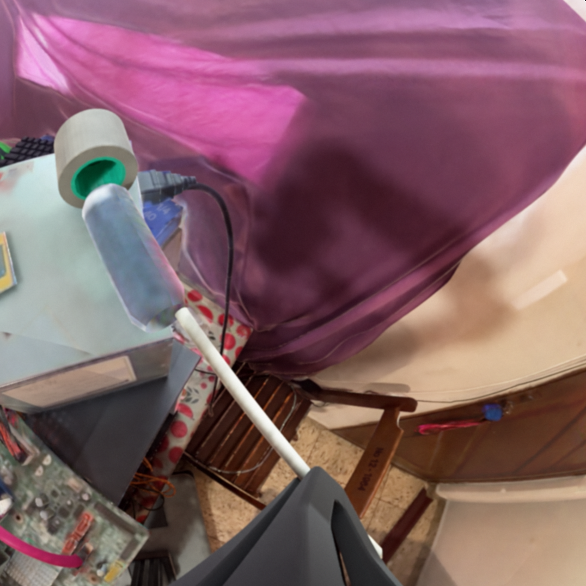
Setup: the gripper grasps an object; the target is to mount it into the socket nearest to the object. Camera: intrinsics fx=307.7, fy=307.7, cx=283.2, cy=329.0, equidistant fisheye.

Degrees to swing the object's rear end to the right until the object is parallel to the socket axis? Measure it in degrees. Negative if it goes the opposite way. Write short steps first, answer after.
Leading end at [103, 199]
50 mm back along its center line: [150, 286]
If it were straight, that would be at [134, 296]
The difference has a component of 18.9 px to the right
At about 2.78 px/mm, that's 18.9 / 2.78 = 6.8 mm
Its rear end leans asin(6.8 / 50) = 8° that way, so its leading end points to the left
Answer: -8
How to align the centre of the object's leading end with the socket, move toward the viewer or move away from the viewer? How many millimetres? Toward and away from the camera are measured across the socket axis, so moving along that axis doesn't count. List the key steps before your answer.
Leading end at [103, 199], socket at [98, 179]
Gap along the axis ≈ 13.9 mm
Pushed straight in, it lands at [97, 179]
Its miss has a component of 0.7 px toward the viewer
Scale that way ≈ 1.56 px/mm
Offset = 0.7 / 1.56 = 0.4 mm
Answer: 0.4 mm away
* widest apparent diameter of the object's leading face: 43 px
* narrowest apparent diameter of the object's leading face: 28 px
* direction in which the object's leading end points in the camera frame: [-0.59, -0.80, 0.11]
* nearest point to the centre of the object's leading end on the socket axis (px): [103, 199]
